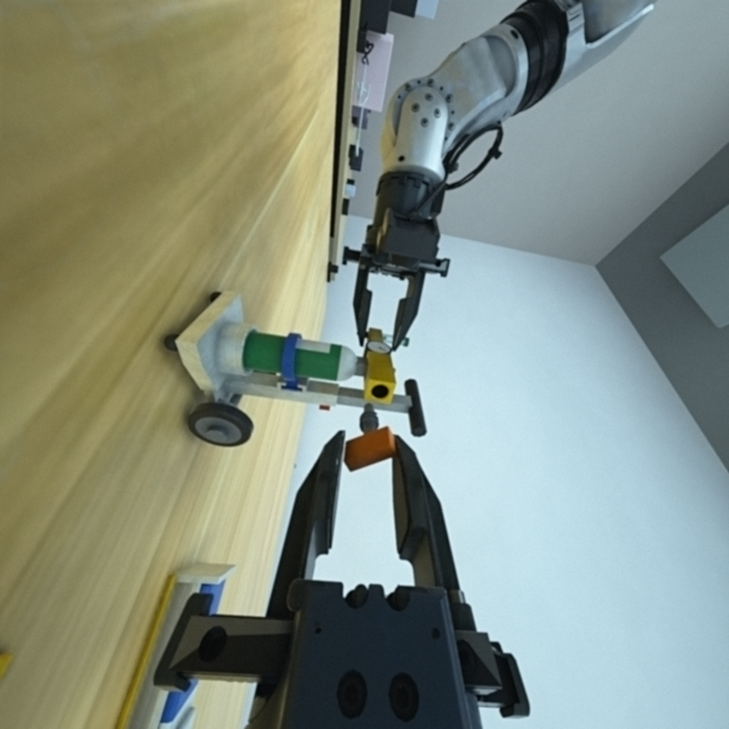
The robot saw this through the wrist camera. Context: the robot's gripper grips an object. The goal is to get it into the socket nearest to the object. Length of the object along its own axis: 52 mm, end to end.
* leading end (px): [368, 404]
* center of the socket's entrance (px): [380, 392]
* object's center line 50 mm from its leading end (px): [369, 456]
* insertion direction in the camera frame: [0.00, -0.52, 0.86]
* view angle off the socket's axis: 37.3 degrees
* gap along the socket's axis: 14 mm
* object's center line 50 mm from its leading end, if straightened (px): [370, 467]
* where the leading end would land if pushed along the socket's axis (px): [368, 392]
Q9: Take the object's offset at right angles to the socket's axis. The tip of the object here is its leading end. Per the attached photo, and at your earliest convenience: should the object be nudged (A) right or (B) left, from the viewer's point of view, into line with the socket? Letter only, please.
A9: A
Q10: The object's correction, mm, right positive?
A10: 8 mm
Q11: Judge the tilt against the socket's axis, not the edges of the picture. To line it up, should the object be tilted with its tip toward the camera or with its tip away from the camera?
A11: Tilt it 8.8° with its tip toward the camera.
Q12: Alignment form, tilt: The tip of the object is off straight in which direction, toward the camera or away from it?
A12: The tip is off straight by 8.8° away from the camera.
